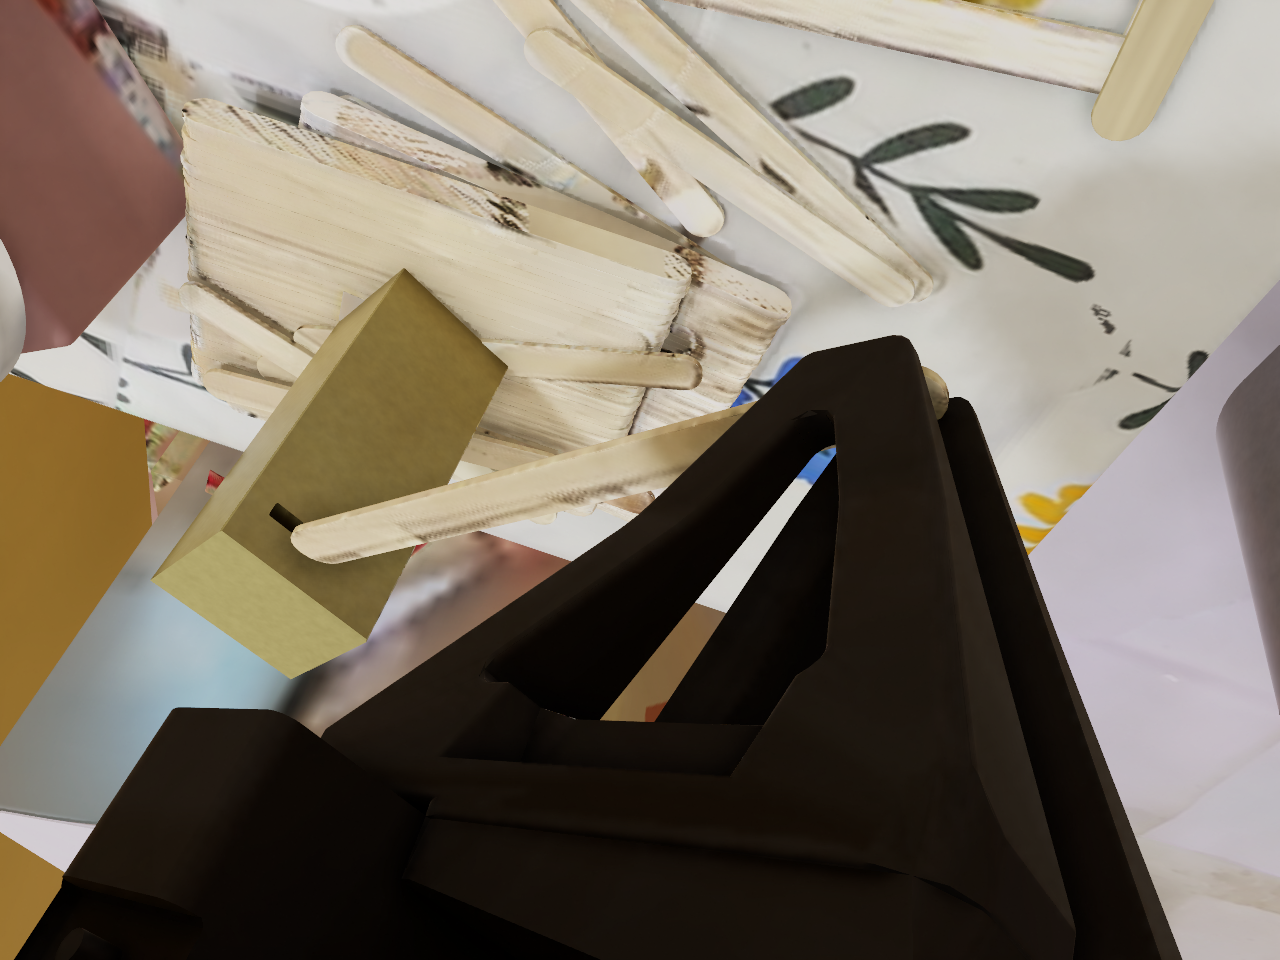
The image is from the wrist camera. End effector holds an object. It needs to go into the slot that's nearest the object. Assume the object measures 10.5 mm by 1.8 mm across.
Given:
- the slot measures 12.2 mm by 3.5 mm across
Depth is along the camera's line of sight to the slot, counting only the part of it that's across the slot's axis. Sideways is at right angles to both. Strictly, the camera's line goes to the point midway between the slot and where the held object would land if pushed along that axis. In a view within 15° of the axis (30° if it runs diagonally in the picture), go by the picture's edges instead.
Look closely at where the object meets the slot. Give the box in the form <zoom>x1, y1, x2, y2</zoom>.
<zoom>150, 380, 470, 700</zoom>
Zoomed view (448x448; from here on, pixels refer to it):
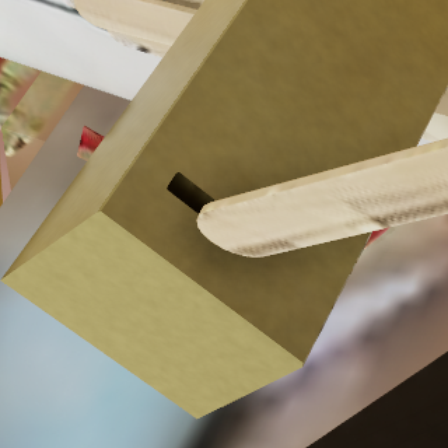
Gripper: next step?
Swing the object's tail end 11.6° up in the image, pivoting on its leading end. Turn it 7.7° clockwise, as seen from its tail end. Shift the object 3.8 mm up in the image and 10.4 mm farther from the camera. Then guide it straight in.
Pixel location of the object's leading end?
(212, 235)
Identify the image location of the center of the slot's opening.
(206, 206)
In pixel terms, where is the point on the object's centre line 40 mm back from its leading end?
(432, 180)
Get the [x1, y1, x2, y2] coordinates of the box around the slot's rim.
[165, 170, 246, 242]
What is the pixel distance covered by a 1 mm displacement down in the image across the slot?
7.2
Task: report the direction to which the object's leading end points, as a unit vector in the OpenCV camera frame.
[-0.81, 0.20, 0.55]
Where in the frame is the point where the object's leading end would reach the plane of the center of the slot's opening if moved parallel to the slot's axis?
(168, 263)
